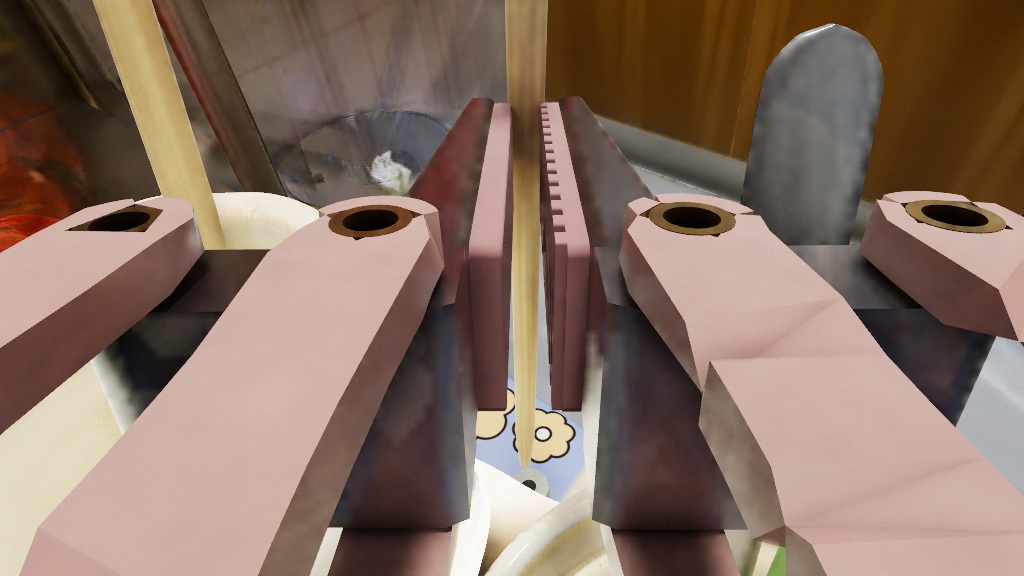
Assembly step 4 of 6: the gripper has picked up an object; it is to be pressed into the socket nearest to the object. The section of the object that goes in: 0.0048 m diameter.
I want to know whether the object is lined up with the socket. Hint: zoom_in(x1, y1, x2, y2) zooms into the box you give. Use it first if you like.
zoom_in(490, 400, 590, 500)
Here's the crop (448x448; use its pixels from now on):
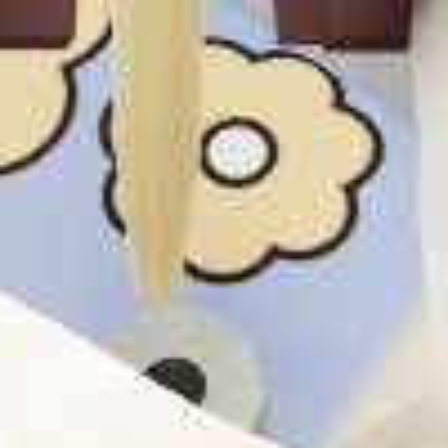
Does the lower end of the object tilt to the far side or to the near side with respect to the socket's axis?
far side
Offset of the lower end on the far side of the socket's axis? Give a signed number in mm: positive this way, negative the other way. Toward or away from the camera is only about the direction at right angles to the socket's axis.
1
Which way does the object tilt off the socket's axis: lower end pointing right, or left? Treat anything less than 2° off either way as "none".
left
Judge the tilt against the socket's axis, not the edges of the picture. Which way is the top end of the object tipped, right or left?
It's tipped right.
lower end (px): (157, 288)
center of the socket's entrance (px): (172, 388)
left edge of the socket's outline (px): (138, 395)
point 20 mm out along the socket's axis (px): (147, 260)
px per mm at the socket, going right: 12.4
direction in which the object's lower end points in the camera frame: [0.02, 0.65, 0.76]
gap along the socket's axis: 15 mm
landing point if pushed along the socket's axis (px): (175, 380)
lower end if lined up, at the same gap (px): (154, 295)
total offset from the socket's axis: 1 mm
